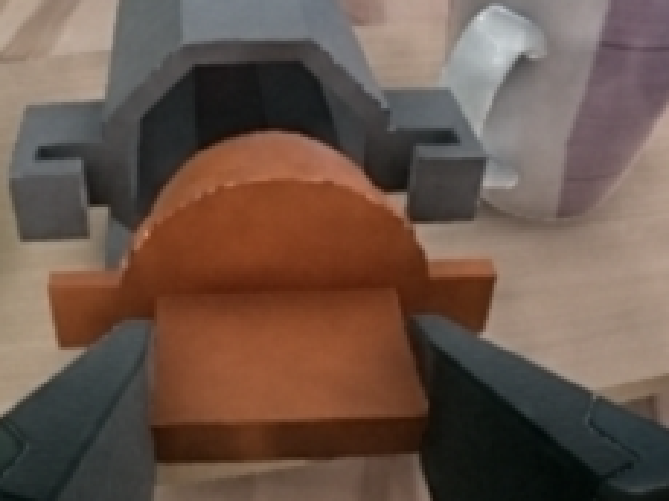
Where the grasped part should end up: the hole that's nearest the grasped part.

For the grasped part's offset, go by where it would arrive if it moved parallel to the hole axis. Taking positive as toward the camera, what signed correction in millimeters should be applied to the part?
+5.7 mm
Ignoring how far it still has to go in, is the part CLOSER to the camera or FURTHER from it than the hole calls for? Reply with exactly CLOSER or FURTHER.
FURTHER
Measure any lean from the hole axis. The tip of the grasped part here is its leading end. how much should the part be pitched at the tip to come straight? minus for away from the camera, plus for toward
+3°
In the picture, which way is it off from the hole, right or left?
right
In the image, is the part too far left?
No
